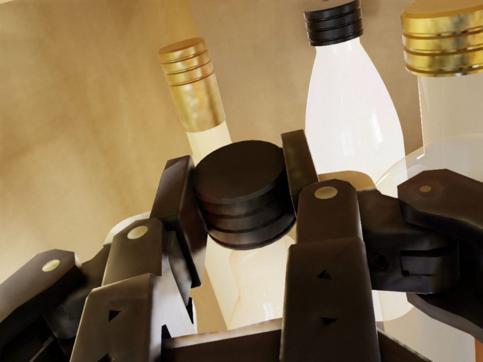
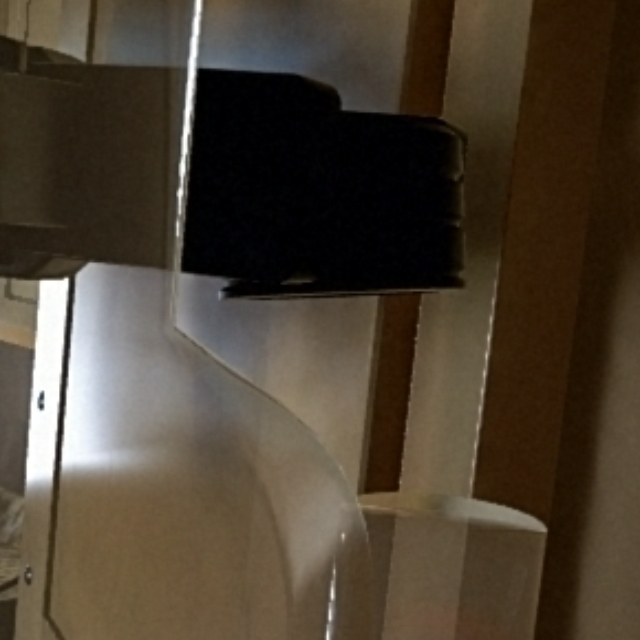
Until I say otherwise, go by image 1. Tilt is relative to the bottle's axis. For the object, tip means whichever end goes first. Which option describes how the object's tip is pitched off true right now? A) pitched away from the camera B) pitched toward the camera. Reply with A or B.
A
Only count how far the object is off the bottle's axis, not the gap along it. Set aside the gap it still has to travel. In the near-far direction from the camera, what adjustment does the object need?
Move it farther from the camera.
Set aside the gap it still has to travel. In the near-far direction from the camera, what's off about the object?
It's too near the camera.
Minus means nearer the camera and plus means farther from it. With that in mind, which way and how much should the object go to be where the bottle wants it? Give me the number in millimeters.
+15.4 mm
